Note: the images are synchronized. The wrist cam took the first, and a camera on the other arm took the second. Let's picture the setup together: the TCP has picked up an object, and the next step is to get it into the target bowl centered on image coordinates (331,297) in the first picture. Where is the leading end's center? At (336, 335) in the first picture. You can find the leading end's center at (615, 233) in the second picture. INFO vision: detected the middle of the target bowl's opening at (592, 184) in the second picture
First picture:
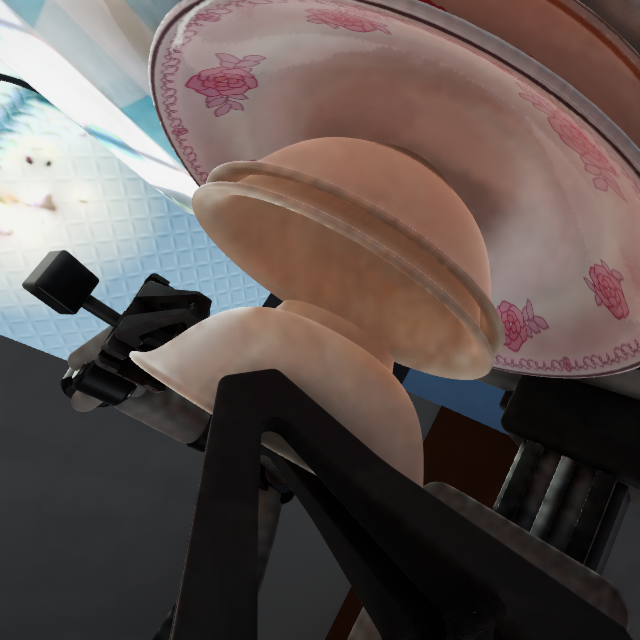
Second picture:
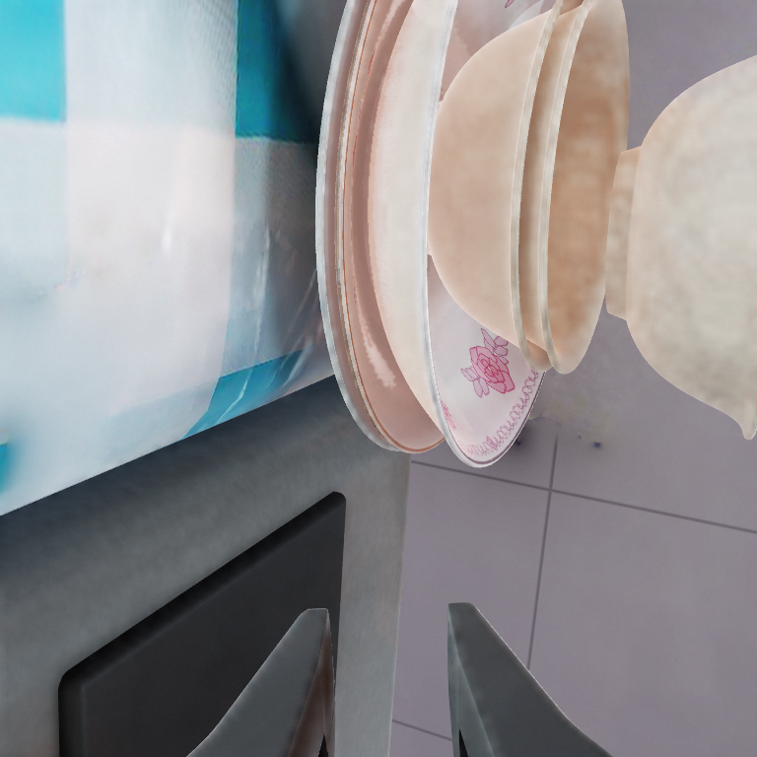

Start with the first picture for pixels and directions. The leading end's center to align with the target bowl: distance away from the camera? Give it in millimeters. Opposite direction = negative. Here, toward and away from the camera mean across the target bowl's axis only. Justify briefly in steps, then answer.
The first picture: leading end at (336, 335), target bowl at (331, 297)
The second picture: leading end at (615, 233), target bowl at (592, 184)
Let g be the gap along the axis, d the offset away from the first picture's camera, and s the offset to the right in the first picture
s ≈ 8.6 mm
In the first picture it looks 11.6 mm out along the axis: 0.97 g + 0.24 d - 0.01 s = 11.6
In the second picture it looks 14.1 mm across the axis (down is positive): 0.71 d + 0.7 s = 14.1
Solving: g = 9.2 mm, d = 11.4 mm
Answer: -11.4
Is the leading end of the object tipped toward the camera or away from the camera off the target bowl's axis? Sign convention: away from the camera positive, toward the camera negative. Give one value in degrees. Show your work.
If it were straight, the object would be seen about 80° from end-on
It's seen about 76° from end-on
Its back end leans 80 - 76 = 4° toward the camera, so its leading end points away from the camera
Answer: 4
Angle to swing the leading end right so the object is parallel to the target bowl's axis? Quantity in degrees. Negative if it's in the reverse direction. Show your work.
Leading end at (336, 335)
30 mm back along its center line: (297, 404)
If it were straight, that would be at (296, 404)
The difference has a component of 1.1 px right
At about 2.72 px/mm, that's 1.1 / 2.72 = 0.4 mm
Its back end leans asin(0.4 / 30) = 1° that way, so its leading end points left
Answer: 1
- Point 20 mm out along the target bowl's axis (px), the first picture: (303, 344)
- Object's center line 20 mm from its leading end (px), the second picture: (685, 236)
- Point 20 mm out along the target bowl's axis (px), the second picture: (659, 188)
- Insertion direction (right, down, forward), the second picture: [-0.91, -0.15, 0.38]
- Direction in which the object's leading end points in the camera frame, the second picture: [-0.94, -0.09, 0.33]
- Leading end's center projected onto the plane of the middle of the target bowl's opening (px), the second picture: (585, 231)
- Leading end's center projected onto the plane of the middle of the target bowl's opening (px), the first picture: (347, 314)
